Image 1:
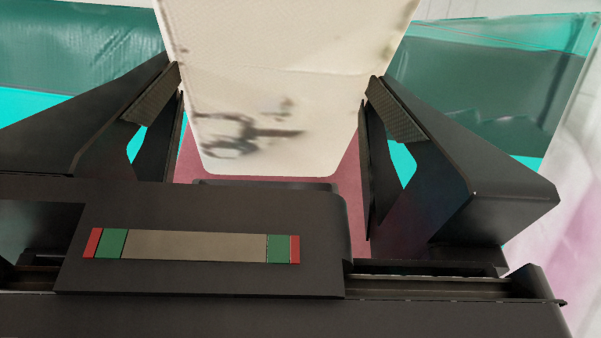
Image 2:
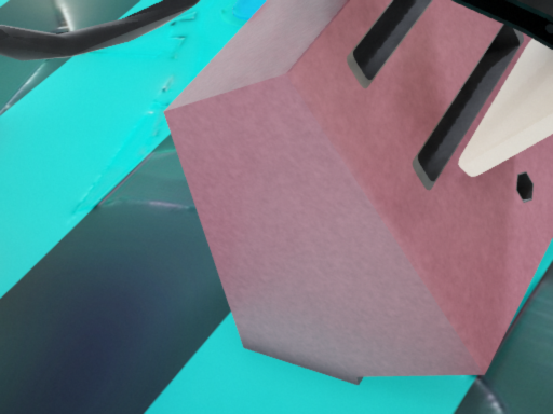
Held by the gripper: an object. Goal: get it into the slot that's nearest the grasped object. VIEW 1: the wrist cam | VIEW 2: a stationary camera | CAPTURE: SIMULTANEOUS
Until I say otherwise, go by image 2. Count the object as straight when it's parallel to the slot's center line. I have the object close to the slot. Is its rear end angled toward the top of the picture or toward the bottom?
Top
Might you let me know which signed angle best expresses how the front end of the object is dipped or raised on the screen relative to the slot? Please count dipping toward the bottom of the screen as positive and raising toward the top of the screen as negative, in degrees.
+15°
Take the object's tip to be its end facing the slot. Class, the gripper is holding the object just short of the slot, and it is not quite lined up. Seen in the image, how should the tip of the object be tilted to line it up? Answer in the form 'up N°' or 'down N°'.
up 15°
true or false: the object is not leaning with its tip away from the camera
false
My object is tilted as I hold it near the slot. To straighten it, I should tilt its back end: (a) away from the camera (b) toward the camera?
a
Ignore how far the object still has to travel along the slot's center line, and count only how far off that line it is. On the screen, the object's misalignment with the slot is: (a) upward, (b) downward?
(b) downward
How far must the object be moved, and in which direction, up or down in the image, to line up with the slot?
4.8 mm up
